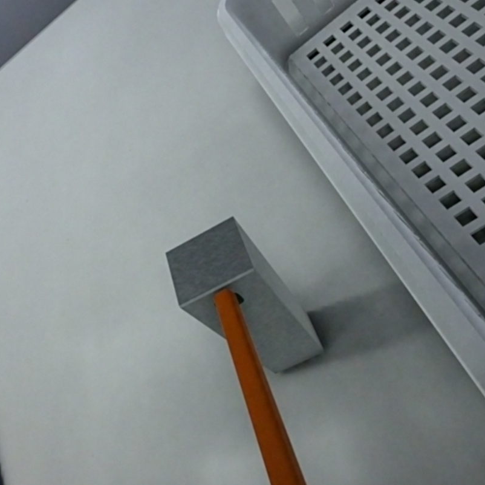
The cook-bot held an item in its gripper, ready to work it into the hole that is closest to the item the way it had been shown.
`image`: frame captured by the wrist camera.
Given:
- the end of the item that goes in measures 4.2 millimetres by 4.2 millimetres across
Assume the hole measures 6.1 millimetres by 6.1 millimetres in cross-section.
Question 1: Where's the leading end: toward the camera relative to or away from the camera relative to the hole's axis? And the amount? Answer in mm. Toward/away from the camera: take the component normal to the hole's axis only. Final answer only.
toward, 6 mm
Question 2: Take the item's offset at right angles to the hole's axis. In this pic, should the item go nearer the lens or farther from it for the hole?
Farther
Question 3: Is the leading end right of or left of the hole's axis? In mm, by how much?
left, 1 mm
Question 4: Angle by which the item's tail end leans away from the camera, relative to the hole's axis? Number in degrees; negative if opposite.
-1
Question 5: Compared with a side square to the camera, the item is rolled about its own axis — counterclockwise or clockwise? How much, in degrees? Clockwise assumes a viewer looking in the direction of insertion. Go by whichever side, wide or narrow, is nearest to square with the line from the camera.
counterclockwise, 23°
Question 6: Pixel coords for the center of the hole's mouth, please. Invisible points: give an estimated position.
(229, 302)
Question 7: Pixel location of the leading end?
(223, 294)
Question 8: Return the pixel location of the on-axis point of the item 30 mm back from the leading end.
(273, 440)
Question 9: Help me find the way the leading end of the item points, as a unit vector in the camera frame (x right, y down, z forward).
[-0.29, -0.76, 0.59]
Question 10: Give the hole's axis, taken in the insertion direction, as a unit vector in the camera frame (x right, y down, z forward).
[-0.28, -0.77, 0.58]
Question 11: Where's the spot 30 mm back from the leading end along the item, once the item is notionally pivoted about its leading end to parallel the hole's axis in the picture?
(273, 441)
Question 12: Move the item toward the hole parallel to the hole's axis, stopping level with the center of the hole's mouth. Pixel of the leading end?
(222, 289)
